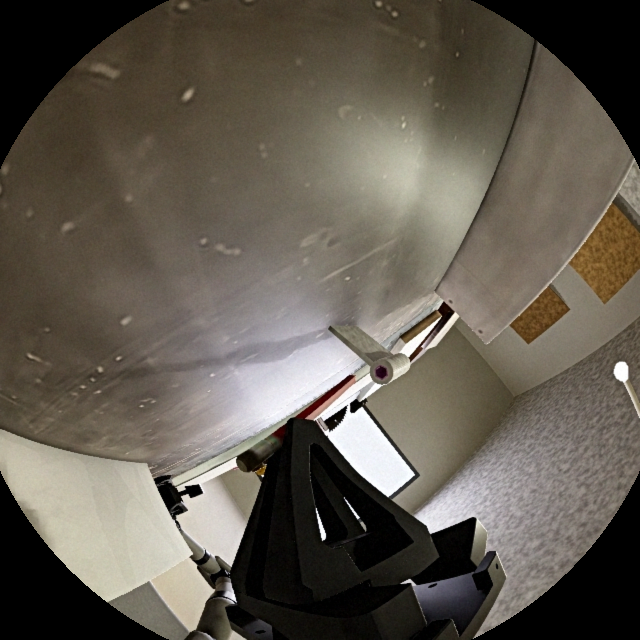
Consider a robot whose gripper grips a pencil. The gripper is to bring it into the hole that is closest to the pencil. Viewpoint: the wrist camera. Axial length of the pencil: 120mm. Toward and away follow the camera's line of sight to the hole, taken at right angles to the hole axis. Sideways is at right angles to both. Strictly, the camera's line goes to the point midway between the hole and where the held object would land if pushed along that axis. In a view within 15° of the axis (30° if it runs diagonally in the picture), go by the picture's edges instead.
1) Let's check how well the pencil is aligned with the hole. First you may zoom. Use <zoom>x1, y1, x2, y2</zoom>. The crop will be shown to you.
<zoom>320, 330, 420, 430</zoom>
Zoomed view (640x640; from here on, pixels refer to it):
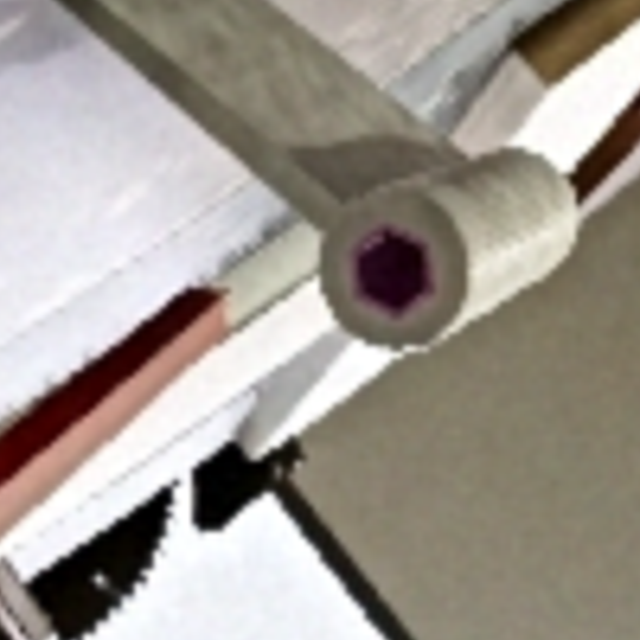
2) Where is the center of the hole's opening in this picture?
(391, 271)
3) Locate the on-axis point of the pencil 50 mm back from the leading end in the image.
(37, 454)
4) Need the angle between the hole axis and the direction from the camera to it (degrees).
24°
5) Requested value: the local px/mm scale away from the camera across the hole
7.2
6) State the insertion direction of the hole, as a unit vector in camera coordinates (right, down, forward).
[0.59, 0.02, 0.81]
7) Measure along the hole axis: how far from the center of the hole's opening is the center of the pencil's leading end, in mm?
20 mm
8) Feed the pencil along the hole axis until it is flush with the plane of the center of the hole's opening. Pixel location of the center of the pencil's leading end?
(297, 264)
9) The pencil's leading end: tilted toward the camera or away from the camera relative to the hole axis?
Away
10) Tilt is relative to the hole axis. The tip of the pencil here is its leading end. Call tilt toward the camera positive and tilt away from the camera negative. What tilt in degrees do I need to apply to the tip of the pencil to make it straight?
+4°
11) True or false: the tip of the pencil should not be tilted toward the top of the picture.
True
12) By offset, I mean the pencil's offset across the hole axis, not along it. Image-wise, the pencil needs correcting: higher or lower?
Lower
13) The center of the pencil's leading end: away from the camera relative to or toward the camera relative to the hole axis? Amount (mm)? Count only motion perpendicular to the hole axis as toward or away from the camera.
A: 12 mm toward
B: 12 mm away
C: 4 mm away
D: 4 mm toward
B
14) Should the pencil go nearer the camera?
Yes
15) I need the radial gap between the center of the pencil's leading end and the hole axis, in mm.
13 mm
